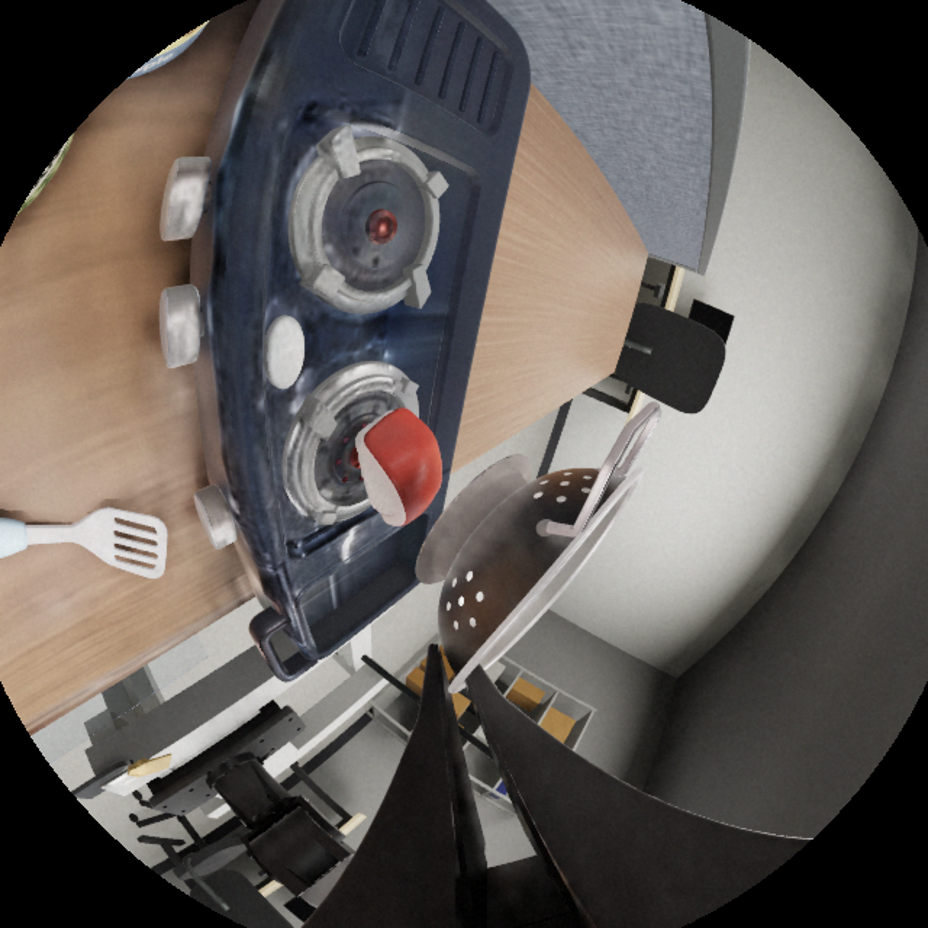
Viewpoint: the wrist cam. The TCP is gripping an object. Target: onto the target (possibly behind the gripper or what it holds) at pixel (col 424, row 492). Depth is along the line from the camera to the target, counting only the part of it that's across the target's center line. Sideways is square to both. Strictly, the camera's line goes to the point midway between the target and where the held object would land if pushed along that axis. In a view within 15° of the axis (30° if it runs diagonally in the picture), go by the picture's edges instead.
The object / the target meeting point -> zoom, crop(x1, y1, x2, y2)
crop(320, 350, 640, 670)
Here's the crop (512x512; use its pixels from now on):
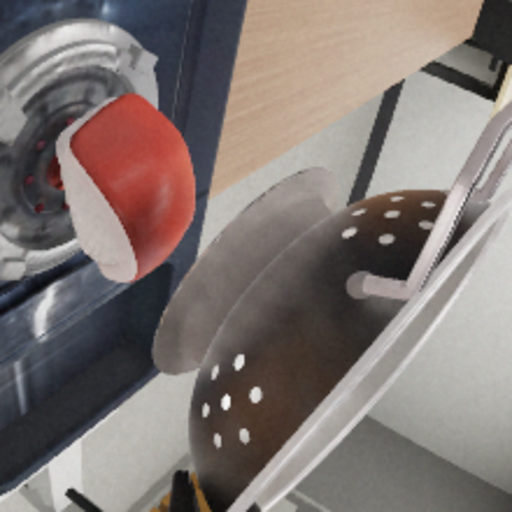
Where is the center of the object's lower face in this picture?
(251, 276)
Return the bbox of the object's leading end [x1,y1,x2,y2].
[150, 166, 335, 372]
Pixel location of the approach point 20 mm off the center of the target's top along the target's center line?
(226, 265)
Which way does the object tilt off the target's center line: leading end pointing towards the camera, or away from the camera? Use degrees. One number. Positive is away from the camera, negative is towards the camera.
2
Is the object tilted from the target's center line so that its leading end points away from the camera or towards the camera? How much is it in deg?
away, 2°
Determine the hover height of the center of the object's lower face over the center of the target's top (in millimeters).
29.6 mm
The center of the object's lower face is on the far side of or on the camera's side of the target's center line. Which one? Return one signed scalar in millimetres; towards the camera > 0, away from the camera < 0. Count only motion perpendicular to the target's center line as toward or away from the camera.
8.0
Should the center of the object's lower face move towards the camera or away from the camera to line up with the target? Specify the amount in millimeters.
away, 8.0 mm
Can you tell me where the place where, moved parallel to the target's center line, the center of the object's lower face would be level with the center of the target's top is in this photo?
(155, 218)
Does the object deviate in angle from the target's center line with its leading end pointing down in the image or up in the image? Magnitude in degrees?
up, 9°
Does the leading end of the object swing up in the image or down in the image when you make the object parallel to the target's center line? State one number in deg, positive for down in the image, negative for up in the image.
9
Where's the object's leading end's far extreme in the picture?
(282, 295)
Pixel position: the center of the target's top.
(166, 228)
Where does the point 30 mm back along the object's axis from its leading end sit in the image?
(350, 359)
